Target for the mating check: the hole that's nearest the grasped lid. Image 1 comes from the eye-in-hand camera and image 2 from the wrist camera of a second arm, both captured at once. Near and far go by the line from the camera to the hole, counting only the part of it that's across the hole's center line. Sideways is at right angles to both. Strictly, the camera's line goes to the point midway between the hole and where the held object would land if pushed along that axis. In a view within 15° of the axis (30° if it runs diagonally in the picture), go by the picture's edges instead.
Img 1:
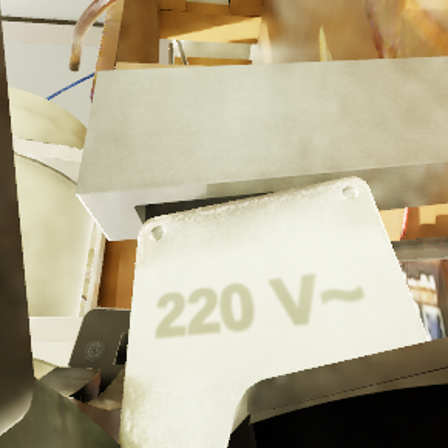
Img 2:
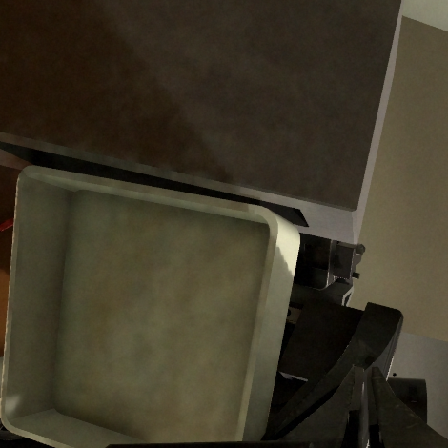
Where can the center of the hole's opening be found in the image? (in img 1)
(256, 205)

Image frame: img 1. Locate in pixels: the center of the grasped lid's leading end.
(255, 207)

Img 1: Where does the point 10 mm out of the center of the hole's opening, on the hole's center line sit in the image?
(259, 230)

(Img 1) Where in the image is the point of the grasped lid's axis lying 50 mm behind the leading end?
(276, 359)

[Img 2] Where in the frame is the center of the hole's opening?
(158, 186)

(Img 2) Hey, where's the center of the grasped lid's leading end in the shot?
(163, 193)

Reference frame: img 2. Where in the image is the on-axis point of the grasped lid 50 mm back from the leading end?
(141, 363)

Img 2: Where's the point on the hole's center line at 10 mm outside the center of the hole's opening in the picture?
(152, 222)

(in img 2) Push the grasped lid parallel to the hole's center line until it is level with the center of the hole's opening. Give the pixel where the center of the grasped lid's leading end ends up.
(163, 188)

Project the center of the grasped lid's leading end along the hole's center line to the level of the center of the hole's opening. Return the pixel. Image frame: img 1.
(254, 203)

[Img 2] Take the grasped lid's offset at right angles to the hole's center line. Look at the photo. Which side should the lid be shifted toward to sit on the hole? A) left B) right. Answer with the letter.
A

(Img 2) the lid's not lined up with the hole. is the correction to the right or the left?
to the left

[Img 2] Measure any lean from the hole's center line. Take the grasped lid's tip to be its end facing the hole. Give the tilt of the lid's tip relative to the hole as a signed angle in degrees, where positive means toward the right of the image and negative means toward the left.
-3°

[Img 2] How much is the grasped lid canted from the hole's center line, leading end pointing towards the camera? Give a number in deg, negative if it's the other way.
4

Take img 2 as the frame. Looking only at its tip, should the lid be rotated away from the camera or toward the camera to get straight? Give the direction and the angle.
Away from the camera, 4°

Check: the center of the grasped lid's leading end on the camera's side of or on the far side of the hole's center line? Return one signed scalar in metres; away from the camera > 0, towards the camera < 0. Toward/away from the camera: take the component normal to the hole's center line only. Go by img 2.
0.0011

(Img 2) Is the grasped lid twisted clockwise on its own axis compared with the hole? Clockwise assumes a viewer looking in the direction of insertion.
no
